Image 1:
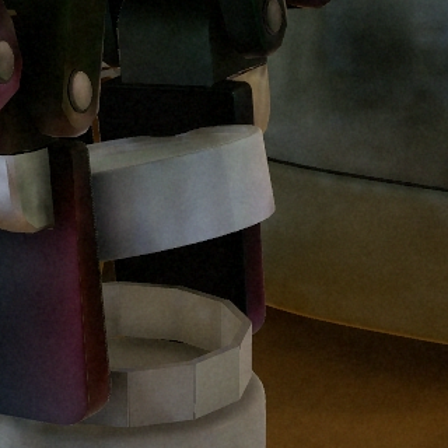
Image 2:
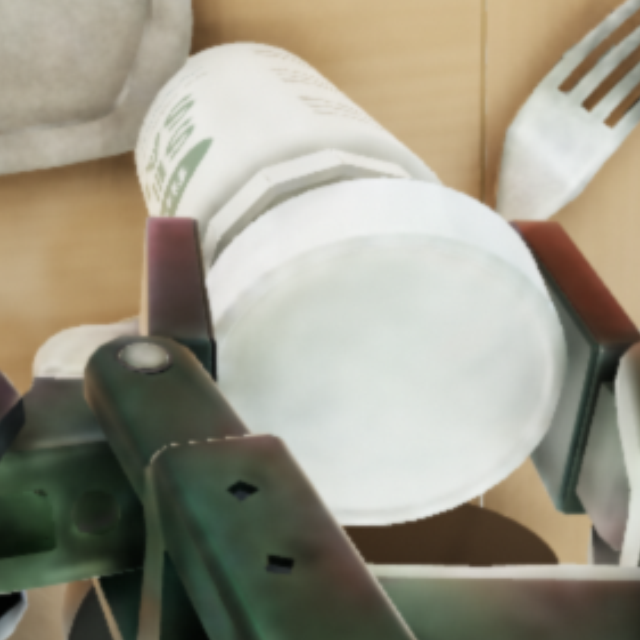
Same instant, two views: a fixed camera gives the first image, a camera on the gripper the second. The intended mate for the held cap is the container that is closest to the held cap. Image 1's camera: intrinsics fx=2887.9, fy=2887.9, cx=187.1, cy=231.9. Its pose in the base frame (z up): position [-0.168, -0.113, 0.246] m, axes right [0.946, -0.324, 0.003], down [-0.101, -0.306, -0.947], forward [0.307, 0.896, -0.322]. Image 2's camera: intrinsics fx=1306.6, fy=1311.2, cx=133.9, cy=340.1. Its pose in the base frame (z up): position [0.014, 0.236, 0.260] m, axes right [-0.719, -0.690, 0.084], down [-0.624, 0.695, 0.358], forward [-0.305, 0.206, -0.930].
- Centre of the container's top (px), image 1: [123, 325]
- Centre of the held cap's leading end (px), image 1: [127, 237]
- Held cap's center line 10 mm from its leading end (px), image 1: [114, 166]
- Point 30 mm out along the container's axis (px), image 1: [122, 119]
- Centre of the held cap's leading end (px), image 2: [366, 330]
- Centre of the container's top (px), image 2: [339, 300]
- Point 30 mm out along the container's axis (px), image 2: [403, 393]
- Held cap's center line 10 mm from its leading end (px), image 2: [378, 381]
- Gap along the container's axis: 13.1 mm
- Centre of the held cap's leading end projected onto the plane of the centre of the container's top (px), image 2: [340, 294]
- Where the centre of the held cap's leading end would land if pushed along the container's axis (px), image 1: [127, 326]
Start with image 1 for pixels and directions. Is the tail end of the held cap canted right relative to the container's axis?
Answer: No
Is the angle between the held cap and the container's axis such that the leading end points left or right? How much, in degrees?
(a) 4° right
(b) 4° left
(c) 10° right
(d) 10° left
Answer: c
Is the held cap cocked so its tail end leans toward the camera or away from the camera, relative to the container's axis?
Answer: Away
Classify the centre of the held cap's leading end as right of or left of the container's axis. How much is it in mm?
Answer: Right, 0.7 mm
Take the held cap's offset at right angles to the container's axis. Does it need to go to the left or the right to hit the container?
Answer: left
